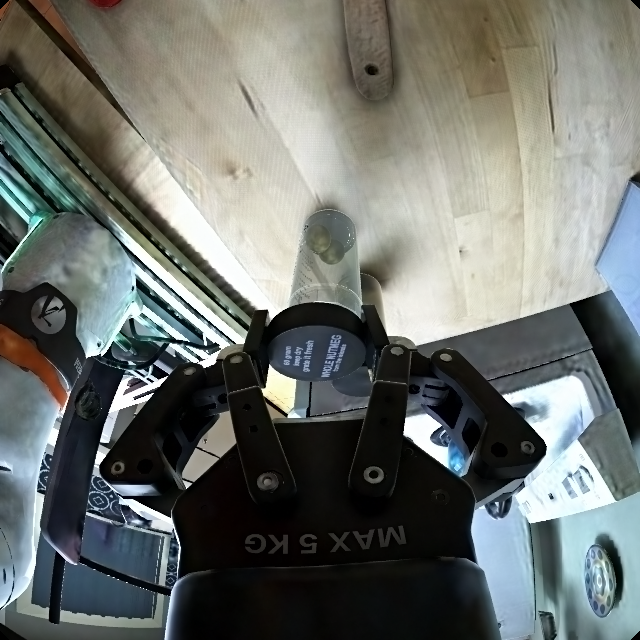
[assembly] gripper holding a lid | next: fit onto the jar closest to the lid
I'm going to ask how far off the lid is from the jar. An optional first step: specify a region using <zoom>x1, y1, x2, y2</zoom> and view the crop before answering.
<zoom>230, 220, 410, 400</zoom>
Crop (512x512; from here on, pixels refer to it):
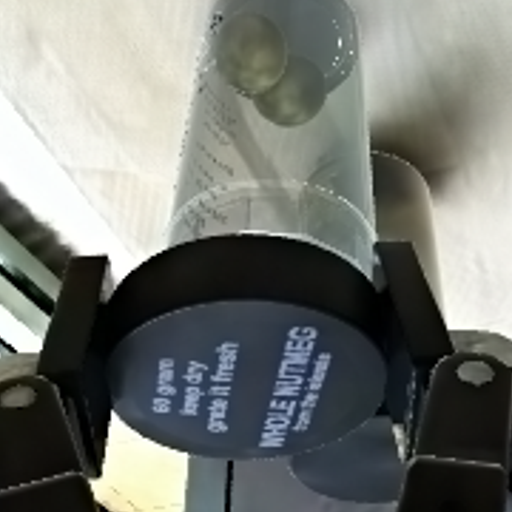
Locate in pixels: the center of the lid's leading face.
(245, 329)
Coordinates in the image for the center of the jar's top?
(269, 307)
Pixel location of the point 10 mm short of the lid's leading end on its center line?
(246, 375)
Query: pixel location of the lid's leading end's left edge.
(105, 329)
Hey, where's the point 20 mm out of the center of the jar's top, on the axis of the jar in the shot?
(266, 388)
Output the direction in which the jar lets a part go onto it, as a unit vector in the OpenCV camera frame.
[0.04, -0.75, 0.66]
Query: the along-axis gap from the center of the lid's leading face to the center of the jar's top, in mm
16.4 mm
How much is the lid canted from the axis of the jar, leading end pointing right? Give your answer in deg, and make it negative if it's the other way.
-3.7
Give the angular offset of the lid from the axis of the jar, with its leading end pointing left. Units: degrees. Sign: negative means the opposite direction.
+3.7
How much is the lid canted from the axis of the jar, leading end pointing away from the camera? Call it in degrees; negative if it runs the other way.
-0.8
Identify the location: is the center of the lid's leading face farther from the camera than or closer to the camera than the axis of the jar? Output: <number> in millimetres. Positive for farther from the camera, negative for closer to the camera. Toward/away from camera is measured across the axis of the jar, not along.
-13.2
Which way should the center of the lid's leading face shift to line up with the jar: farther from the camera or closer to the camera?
Farther
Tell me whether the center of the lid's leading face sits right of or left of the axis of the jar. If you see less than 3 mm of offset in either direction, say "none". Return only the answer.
Left
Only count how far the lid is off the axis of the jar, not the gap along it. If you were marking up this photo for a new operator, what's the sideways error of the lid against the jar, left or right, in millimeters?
Left, 4.5 mm
